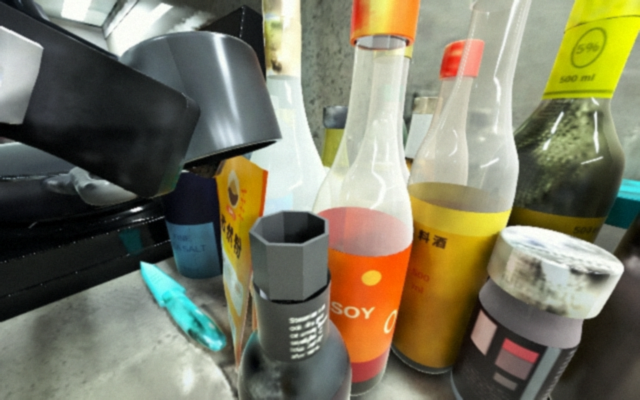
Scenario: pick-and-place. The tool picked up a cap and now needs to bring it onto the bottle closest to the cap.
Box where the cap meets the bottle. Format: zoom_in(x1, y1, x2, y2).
zoom_in(60, 0, 420, 360)
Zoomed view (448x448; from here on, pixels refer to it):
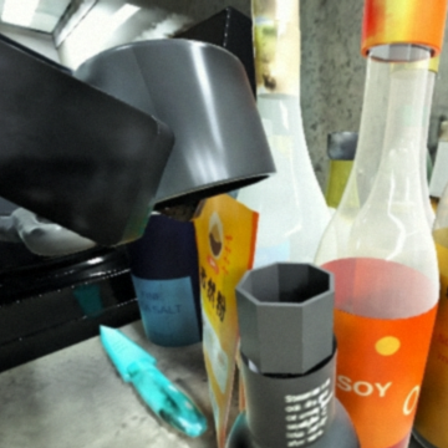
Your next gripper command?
Swing the cap's top 14.7° to the right and 11.7° toward the viewer, pivoting on its bottom. Shift the cap 18.0 mm to the right and 1.4 mm away from the viewer. Then guide it straight on.
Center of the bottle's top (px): (287, 280)
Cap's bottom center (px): (207, 194)
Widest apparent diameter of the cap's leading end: 160 px
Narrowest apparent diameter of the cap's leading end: 12 px
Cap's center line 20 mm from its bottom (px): (173, 103)
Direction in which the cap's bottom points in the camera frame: [0.27, 0.94, 0.22]
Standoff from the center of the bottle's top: 24.9 mm
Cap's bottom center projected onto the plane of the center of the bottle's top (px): (219, 289)
